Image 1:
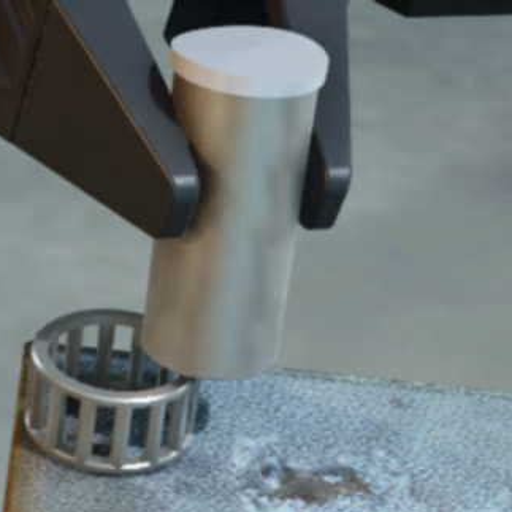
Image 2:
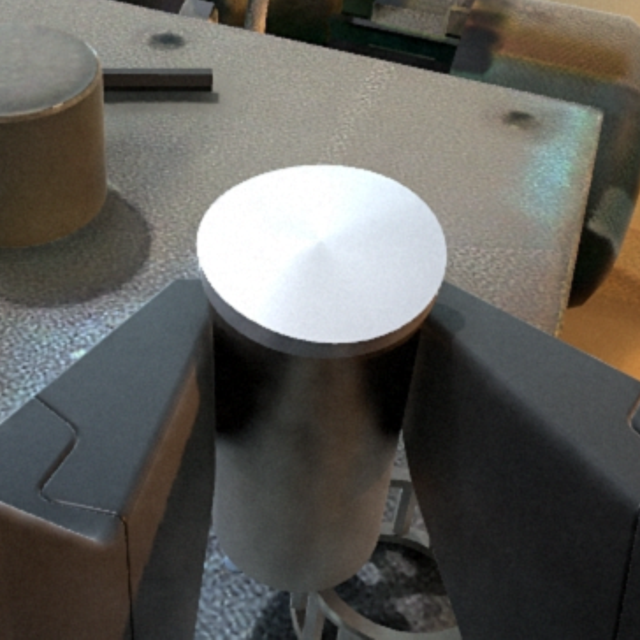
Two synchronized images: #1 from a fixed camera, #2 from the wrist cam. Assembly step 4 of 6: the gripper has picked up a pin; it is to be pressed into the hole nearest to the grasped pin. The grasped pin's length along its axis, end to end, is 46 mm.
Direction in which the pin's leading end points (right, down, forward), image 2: [0.01, 0.72, 0.69]
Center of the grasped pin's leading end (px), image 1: x=208, y=351
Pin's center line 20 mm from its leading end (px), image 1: x=226, y=224
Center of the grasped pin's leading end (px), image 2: x=295, y=514
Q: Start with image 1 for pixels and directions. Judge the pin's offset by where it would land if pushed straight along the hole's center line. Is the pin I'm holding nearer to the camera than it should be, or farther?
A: It's farther than it should be.
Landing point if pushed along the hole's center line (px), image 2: x=295, y=520
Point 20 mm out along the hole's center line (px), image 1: x=131, y=232
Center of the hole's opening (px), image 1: x=117, y=352
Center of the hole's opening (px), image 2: x=404, y=550
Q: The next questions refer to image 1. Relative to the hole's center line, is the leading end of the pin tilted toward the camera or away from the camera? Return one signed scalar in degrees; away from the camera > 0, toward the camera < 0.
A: -6
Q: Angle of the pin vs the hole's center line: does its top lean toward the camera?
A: No
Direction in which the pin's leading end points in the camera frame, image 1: [-0.09, 0.87, 0.48]
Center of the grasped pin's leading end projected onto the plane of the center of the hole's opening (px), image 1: x=207, y=358
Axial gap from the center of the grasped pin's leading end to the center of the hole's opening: 1.1 mm
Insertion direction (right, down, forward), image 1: [-0.08, 0.82, 0.57]
